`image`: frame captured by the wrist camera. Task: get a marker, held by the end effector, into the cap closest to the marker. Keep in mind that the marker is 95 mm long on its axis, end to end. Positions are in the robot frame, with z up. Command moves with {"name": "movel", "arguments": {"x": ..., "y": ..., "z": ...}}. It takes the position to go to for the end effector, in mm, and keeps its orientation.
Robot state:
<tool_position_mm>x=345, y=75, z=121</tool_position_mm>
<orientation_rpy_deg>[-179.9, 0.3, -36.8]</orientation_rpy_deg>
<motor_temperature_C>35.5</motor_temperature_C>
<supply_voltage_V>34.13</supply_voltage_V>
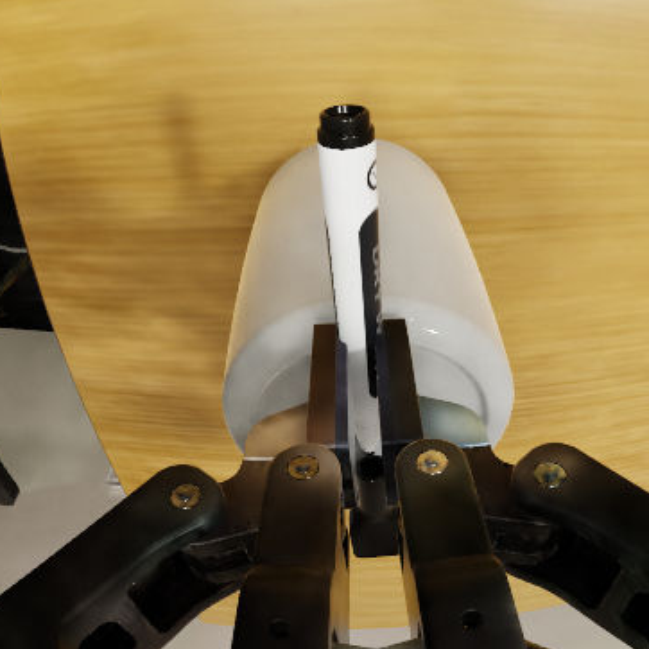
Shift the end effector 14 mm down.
{"name": "movel", "arguments": {"x": 345, "y": 75, "z": 107}}
